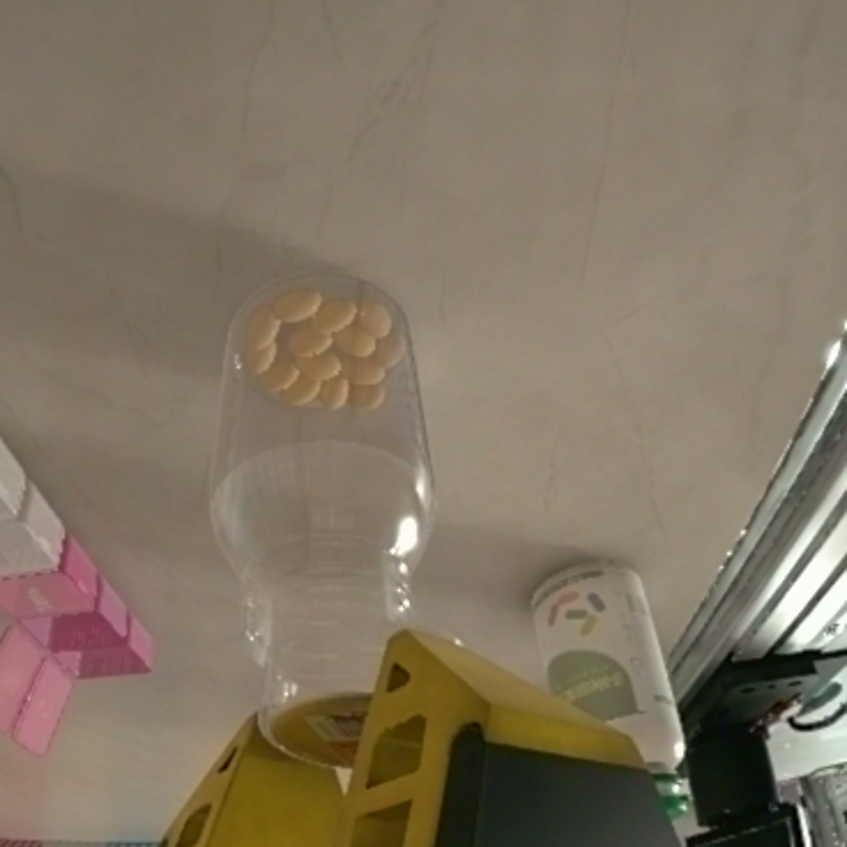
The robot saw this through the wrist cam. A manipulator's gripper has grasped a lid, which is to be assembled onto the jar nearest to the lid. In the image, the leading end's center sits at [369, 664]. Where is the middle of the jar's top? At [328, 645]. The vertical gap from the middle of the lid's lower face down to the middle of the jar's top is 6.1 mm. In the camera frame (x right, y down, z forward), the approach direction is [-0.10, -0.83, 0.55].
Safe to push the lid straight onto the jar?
No. Tilt the lid's rear end 7 degrees right and 2 degrees away from the camera, pivoting on its leading end. Move the lid 7.8 mm left and 3.0 mm away from the camera. Then guide it straight on.

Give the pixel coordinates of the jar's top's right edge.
[413, 640]

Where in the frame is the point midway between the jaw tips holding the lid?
[347, 674]

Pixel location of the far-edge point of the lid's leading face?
[369, 707]

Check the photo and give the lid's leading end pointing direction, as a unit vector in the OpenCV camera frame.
[0.03, -0.80, 0.59]

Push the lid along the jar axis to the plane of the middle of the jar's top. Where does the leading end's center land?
[367, 636]

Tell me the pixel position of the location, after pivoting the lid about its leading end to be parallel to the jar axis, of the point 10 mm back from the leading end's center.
[373, 713]
